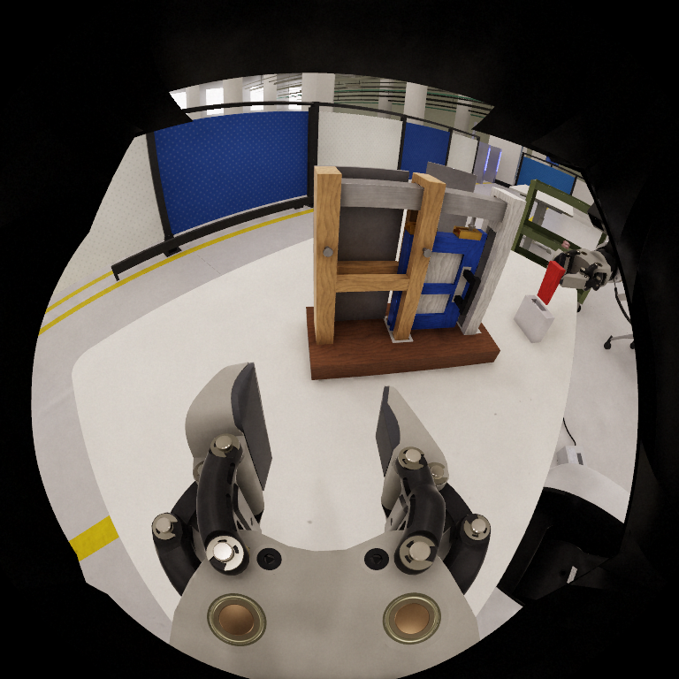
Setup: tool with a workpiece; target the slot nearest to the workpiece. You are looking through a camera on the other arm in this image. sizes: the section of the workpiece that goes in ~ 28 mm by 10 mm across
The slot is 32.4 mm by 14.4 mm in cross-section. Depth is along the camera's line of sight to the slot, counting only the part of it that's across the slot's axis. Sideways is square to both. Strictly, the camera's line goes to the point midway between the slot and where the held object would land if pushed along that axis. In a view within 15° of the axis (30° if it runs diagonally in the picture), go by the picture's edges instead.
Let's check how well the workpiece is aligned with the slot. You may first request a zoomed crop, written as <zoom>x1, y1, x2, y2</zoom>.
<zoom>490, 230, 590, 330</zoom>
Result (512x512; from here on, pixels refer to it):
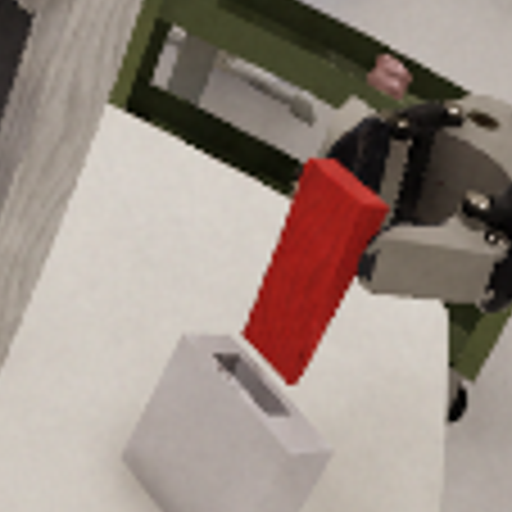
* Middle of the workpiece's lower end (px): [268, 360]
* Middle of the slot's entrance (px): [252, 384]
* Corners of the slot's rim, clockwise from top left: [211, 353], [238, 354], [293, 415], [267, 416]
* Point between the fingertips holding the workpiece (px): [327, 239]
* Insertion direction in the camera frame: [-0.05, 0.72, 0.69]
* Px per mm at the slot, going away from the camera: 1.2
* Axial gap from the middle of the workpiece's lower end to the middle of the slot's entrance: 9.3 mm
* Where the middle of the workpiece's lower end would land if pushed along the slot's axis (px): [256, 383]
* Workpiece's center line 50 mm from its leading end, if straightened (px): [331, 232]
